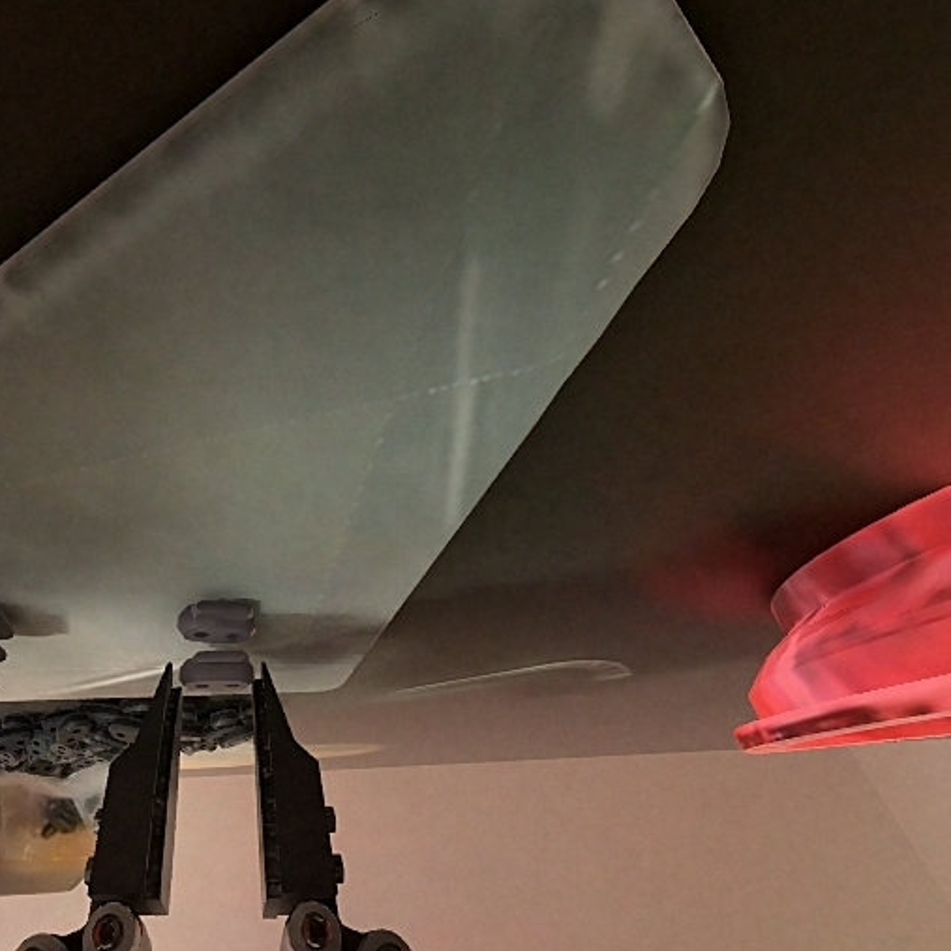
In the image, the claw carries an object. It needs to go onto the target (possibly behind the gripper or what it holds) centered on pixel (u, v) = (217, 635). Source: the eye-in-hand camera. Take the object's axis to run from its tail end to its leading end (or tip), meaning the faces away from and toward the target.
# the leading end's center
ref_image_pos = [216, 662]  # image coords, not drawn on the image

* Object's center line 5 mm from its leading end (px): [216, 678]
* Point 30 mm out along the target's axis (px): [219, 750]
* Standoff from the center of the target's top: 2.8 mm
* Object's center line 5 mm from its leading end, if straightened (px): [217, 678]
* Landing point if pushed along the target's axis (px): [216, 652]
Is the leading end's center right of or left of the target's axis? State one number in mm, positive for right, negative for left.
-0.2
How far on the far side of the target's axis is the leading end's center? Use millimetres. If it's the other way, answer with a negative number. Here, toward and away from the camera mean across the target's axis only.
+14.3
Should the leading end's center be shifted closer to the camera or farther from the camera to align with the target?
Closer
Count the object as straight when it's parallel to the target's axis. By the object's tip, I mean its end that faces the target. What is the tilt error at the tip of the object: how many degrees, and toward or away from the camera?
2.3° toward the camera
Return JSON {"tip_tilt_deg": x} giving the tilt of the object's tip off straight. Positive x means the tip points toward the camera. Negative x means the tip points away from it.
{"tip_tilt_deg": 2.3}
